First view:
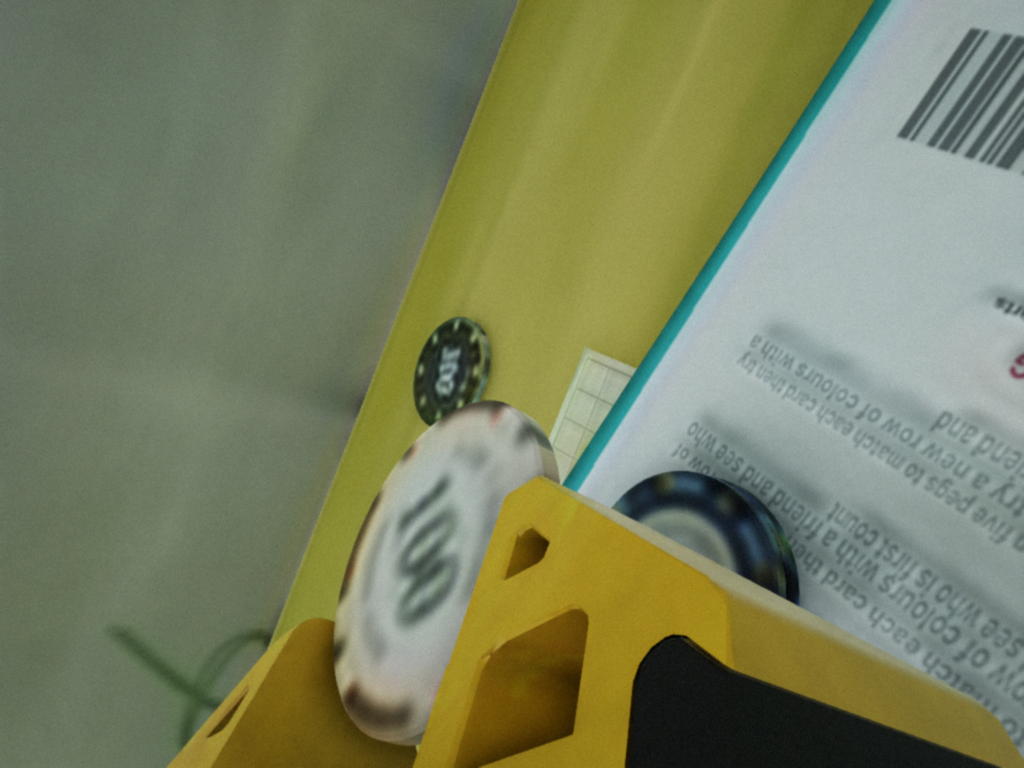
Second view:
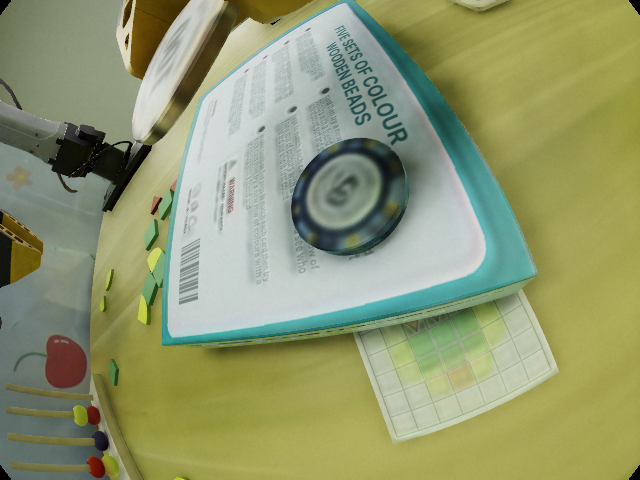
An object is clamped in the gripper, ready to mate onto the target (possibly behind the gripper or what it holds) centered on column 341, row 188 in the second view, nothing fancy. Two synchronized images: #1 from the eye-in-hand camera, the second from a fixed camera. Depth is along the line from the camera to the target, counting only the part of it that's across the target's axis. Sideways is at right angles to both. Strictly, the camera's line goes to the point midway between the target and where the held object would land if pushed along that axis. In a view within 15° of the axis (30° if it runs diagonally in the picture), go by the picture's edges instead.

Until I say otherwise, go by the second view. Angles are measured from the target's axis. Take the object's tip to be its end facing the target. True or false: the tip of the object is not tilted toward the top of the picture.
False

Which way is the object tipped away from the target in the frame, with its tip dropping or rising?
rising

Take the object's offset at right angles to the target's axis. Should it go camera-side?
Yes.

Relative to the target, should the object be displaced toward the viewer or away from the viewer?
Toward the viewer
